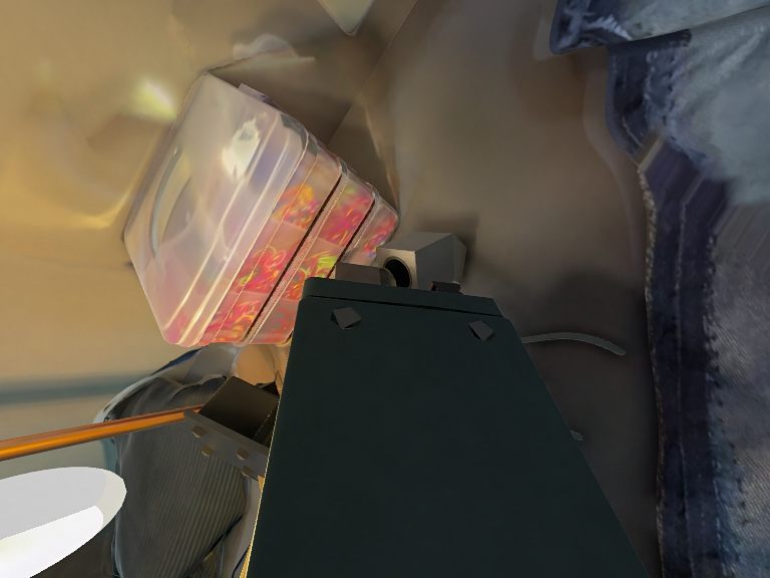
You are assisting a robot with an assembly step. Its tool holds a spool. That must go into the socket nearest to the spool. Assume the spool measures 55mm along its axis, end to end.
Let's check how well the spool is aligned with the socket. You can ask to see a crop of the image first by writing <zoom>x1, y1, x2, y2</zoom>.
<zoom>330, 240, 440, 350</zoom>
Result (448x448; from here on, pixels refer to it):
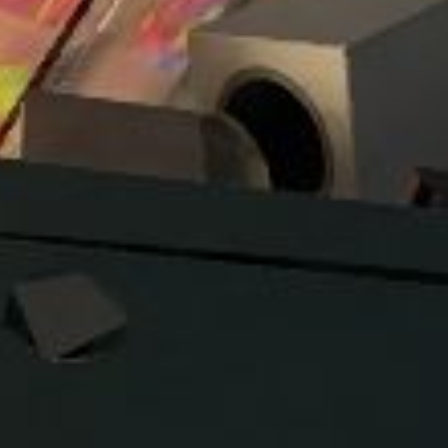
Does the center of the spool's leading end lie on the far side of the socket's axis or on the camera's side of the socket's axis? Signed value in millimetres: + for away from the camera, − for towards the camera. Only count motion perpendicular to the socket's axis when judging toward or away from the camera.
+5.3
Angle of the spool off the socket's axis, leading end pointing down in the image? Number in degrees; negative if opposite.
-1
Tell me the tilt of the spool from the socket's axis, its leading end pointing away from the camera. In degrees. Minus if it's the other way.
-1
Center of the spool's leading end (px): [223, 172]
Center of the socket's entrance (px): [272, 147]
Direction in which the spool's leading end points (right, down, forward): [0.66, -0.38, 0.64]
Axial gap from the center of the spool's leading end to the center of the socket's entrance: 6.7 mm
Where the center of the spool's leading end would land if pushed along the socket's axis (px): [251, 157]
